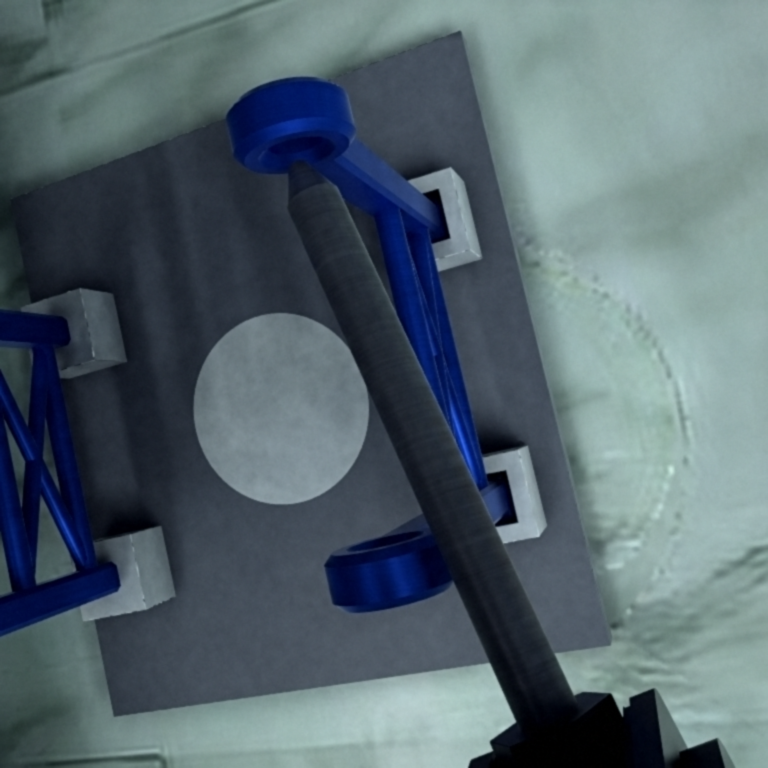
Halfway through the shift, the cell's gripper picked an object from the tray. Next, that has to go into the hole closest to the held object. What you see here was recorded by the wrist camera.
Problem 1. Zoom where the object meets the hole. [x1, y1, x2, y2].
[170, 50, 410, 290]
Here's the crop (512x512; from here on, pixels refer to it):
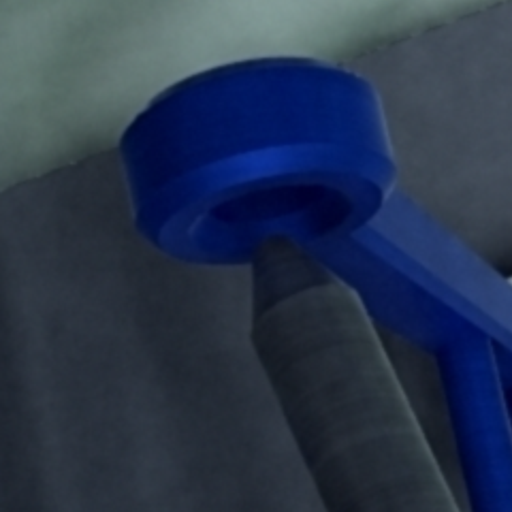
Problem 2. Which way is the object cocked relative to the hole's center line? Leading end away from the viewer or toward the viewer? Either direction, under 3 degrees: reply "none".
away
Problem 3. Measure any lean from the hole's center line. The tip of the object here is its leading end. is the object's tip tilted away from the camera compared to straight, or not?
yes
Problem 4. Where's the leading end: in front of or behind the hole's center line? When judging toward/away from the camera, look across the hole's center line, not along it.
in front
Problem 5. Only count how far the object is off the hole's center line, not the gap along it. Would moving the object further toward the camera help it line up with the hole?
No
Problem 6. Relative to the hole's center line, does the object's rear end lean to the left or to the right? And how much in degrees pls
right, 11 degrees
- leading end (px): (270,244)
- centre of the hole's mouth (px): (271,220)
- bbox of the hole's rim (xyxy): [193, 187, 347, 251]
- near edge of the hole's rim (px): (264,191)
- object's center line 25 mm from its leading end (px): (364,449)
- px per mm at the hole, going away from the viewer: 3.4
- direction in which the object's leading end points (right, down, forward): [-0.40, -0.89, 0.23]
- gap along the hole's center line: 3.0 mm
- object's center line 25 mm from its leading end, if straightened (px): (323,476)
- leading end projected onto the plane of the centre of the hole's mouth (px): (264,216)
